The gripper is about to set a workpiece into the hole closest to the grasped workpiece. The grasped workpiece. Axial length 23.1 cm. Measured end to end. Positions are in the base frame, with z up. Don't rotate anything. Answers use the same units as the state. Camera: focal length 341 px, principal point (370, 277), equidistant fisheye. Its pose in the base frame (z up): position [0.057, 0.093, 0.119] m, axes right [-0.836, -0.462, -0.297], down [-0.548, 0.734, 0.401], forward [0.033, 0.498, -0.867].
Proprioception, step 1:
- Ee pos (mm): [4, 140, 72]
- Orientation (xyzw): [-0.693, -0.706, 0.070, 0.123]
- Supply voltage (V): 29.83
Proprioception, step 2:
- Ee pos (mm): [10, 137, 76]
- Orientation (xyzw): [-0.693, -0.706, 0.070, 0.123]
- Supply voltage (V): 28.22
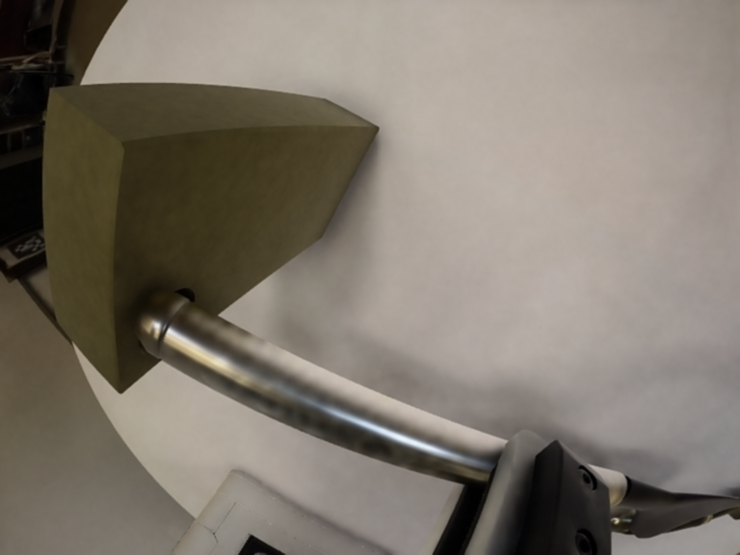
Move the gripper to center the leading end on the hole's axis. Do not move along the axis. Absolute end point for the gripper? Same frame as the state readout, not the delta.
[10, 145, 69]

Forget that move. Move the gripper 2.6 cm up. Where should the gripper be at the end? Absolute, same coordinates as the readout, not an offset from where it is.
[10, 137, 102]

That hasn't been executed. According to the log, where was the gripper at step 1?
[4, 140, 72]
